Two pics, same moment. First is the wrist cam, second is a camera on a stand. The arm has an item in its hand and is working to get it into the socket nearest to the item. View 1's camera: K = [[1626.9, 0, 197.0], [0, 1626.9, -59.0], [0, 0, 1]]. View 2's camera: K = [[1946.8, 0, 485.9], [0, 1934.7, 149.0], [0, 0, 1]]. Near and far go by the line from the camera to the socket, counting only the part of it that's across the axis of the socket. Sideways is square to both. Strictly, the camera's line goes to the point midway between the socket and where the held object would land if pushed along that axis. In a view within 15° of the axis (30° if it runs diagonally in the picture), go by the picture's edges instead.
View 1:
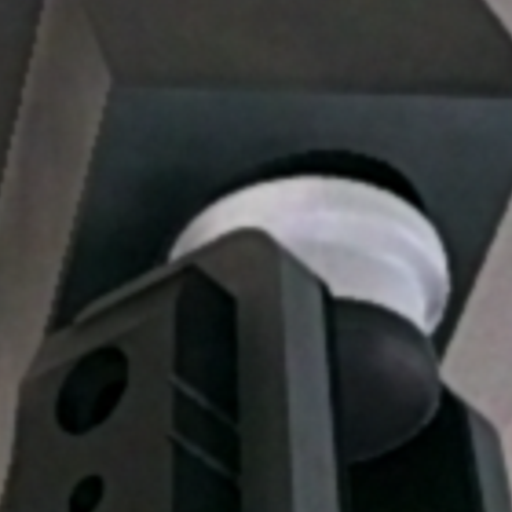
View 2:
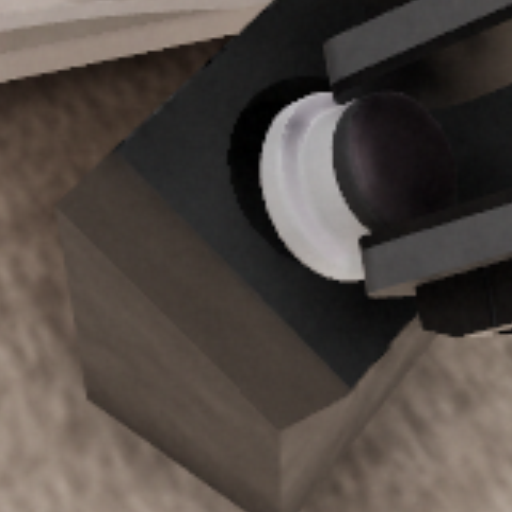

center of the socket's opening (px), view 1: (290, 266)
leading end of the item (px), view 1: (305, 264)
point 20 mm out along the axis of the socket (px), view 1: (375, 443)
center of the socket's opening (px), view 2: (324, 172)
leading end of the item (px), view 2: (328, 190)
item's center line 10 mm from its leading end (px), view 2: (386, 168)
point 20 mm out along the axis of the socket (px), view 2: (400, 116)
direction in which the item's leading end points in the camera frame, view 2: [-0.73, 0.27, 0.63]
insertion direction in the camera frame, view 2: [-0.50, 0.34, 0.79]
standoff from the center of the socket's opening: 4.3 mm
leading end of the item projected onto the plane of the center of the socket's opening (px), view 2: (313, 201)
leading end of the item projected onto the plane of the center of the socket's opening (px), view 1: (288, 230)
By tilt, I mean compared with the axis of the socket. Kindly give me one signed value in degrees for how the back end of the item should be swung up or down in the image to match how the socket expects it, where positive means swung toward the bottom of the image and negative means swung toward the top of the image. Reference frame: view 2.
-11°
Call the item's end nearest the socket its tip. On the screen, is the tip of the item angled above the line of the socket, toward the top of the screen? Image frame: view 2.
Yes
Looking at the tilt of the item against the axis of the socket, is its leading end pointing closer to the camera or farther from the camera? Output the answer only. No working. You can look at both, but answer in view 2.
closer
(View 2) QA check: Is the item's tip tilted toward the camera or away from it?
The tip is tilted 12° toward the camera.
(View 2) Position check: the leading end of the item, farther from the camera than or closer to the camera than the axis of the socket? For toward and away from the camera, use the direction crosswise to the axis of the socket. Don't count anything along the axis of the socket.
closer
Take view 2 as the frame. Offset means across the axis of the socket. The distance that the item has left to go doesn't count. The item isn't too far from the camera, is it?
No, it isn't.
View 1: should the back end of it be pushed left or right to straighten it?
right
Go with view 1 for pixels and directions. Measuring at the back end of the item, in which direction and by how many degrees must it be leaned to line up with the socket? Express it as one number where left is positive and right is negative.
-17°
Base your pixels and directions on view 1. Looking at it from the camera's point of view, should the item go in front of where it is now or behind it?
behind
